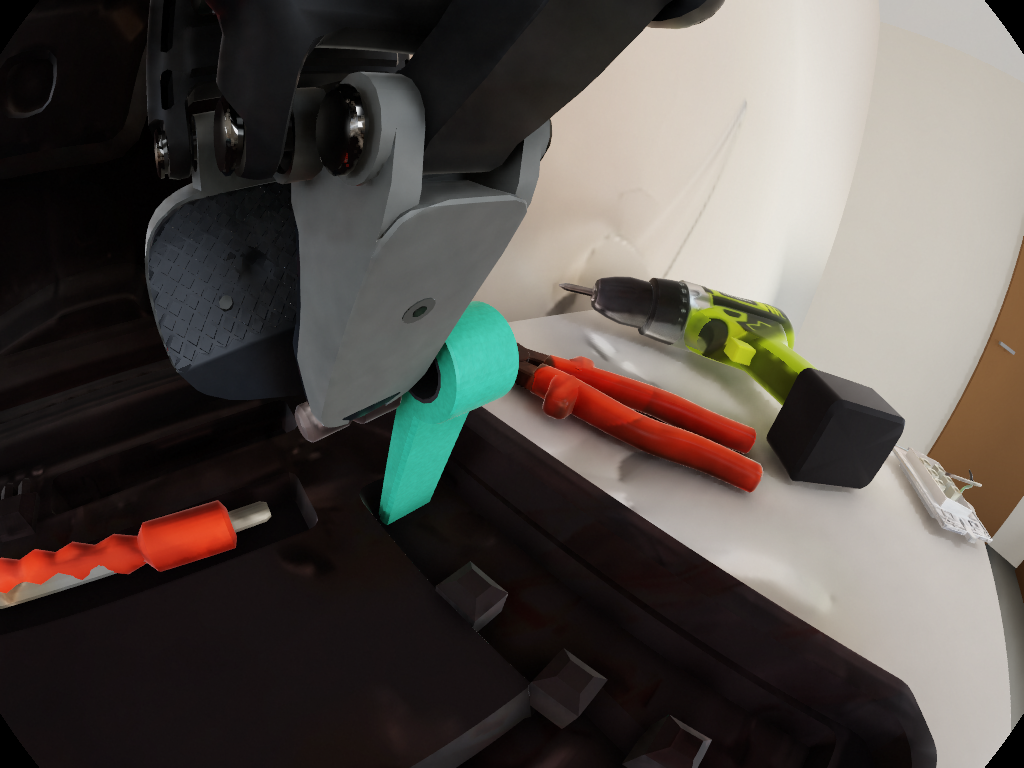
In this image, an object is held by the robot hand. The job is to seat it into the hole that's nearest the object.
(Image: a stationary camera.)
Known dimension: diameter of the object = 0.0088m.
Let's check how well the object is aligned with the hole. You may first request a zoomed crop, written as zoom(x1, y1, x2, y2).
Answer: zoom(270, 270, 460, 460)
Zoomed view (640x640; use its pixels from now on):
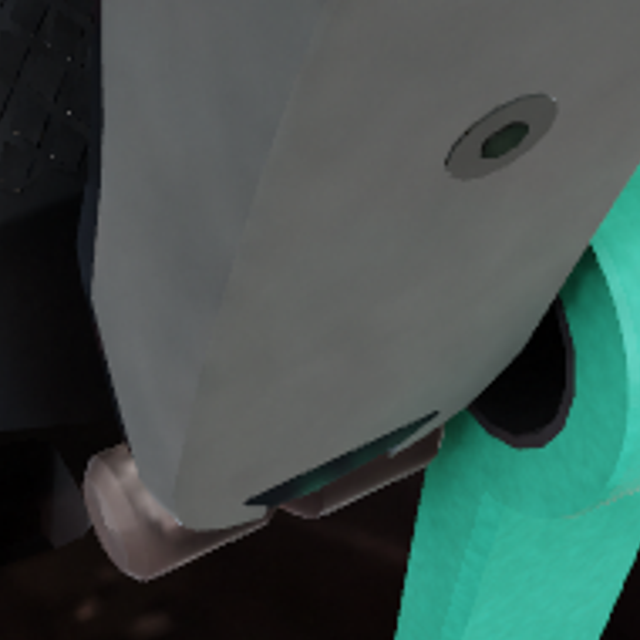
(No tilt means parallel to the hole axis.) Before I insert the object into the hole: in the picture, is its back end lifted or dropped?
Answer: Dropped
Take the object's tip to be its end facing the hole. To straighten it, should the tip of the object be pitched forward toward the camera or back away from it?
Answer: The tip should be pitched back away from the camera.
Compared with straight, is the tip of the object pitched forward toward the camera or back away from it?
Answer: The tip is pitched forward toward the camera.
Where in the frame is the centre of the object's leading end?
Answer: (410, 389)
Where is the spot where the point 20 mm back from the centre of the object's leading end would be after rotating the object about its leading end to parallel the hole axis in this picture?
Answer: (103, 492)
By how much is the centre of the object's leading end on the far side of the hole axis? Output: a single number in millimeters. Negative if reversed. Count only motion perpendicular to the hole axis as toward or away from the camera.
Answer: 9.4
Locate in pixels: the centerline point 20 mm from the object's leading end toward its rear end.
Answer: (109, 523)
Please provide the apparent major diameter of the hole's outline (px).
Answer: 206 px
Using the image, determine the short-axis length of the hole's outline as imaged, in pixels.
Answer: 115 px
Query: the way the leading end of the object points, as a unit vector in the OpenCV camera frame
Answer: [0.66, -0.35, 0.67]
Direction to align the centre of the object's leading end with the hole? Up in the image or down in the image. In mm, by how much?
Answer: Up, 1.2 mm
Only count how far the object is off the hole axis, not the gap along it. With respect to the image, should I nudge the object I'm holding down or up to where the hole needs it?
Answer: up
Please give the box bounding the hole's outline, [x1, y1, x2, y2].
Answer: [440, 238, 565, 436]
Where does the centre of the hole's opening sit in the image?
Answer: (500, 338)
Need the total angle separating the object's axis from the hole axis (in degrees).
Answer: 5.6°
